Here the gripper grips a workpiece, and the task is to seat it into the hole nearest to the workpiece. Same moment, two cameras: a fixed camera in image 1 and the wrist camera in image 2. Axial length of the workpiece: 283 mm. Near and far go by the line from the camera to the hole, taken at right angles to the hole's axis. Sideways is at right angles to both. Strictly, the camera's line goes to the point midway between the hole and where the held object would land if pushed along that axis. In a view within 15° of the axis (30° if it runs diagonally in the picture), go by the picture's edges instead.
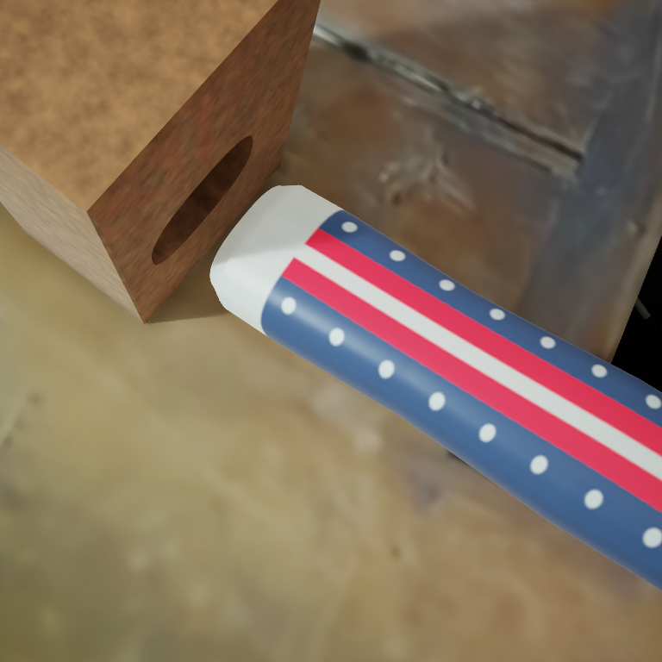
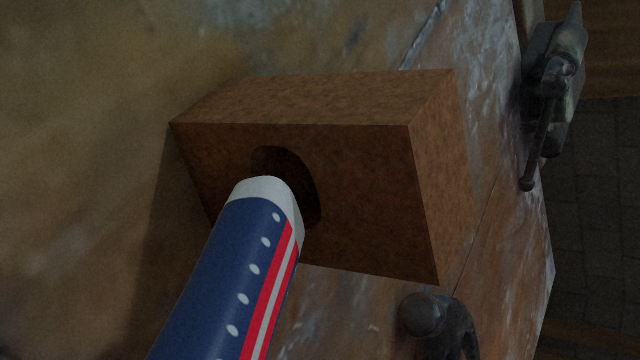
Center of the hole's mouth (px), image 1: x=203, y=201
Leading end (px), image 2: x=272, y=207
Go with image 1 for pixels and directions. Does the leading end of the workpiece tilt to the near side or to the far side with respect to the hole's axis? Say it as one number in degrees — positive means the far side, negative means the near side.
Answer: +19
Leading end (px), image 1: x=246, y=236
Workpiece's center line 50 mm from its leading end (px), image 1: x=440, y=358
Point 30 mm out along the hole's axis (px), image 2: x=235, y=239
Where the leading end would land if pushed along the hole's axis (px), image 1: x=200, y=200
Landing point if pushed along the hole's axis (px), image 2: x=292, y=186
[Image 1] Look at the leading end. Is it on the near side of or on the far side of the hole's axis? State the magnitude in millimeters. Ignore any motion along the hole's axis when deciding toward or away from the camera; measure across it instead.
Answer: Near side, 4 mm
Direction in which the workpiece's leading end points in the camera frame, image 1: [-0.80, -0.52, 0.31]
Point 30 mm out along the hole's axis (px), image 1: x=310, y=285
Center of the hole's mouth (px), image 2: x=285, y=188
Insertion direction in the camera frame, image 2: [0.49, -0.54, 0.69]
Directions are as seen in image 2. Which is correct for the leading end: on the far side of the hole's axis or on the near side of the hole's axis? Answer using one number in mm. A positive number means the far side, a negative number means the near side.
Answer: -3
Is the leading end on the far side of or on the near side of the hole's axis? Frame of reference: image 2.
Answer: Near side
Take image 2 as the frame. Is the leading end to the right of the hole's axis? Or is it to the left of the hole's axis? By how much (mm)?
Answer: Right, 1 mm
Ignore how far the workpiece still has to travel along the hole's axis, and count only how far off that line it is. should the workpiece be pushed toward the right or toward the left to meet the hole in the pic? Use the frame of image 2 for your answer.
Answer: toward the left
